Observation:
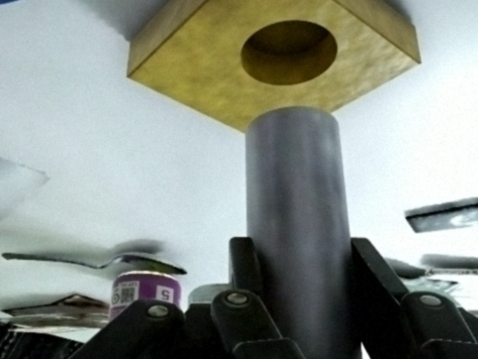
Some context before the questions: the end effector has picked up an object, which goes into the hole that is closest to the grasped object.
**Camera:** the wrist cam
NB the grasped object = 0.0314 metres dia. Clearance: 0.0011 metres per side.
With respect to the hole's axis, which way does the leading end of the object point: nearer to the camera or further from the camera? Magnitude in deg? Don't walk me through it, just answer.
0 degrees
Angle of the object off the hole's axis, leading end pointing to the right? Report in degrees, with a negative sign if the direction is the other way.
-1
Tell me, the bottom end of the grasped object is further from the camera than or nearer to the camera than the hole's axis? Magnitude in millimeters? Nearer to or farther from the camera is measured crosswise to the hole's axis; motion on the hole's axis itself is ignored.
6 mm further
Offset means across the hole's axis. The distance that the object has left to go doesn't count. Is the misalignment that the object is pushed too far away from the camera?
Yes
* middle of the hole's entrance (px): (288, 55)
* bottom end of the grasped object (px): (291, 133)
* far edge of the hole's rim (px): (289, 85)
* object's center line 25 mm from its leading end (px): (295, 199)
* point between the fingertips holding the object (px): (294, 264)
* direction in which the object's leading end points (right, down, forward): [0.04, -0.91, 0.41]
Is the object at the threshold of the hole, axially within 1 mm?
no
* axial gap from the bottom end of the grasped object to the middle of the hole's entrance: 28 mm
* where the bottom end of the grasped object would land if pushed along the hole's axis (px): (288, 67)
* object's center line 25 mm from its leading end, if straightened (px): (294, 199)
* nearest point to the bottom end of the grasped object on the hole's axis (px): (290, 123)
